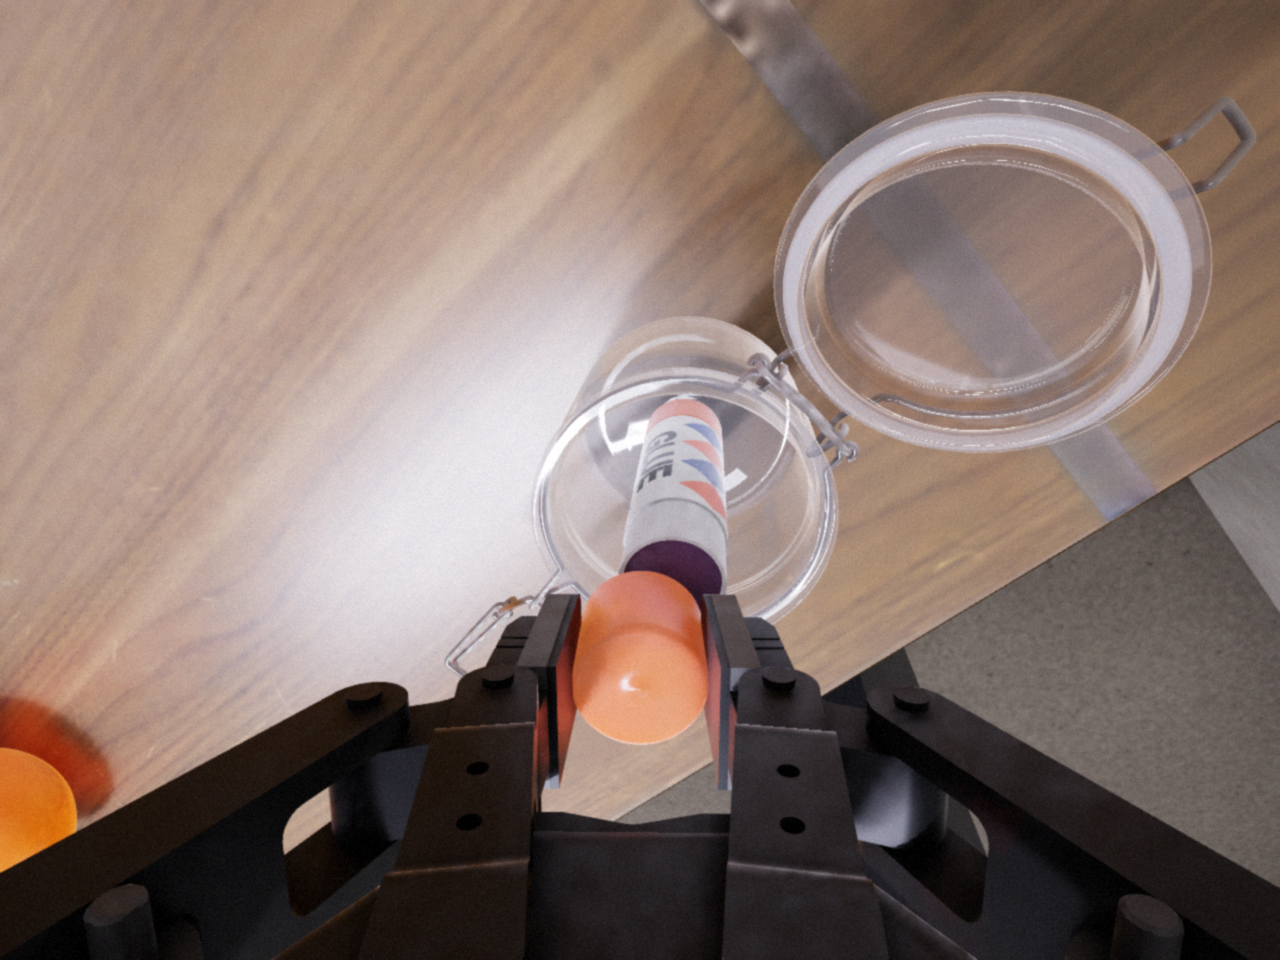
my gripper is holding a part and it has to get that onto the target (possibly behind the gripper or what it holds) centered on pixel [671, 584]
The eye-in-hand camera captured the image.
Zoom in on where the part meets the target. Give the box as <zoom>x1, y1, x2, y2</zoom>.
<zoom>490, 480, 810, 800</zoom>
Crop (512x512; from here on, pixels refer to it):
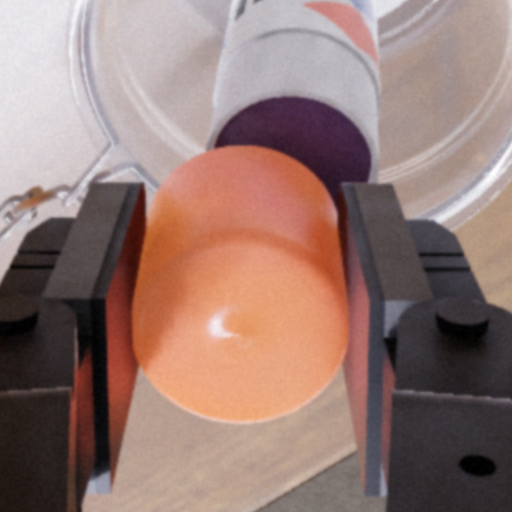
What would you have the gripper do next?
Tilt the part's tail end 3° left and 8° away from the camera, pivoting on its leading end. Shift the part 5.8 mm right and 7.2 mm towards the camera. Then push it straight on.
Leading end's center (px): [242, 233]
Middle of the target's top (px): [291, 167]
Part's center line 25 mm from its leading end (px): [239, 335]
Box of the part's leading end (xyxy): [146, 145, 339, 317]
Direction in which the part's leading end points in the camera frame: [0.01, -0.30, 0.96]
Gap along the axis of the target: 7.1 mm
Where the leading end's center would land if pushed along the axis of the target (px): [246, 204]
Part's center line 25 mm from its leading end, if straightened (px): [225, 356]
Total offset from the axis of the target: 9.3 mm
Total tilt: 8°
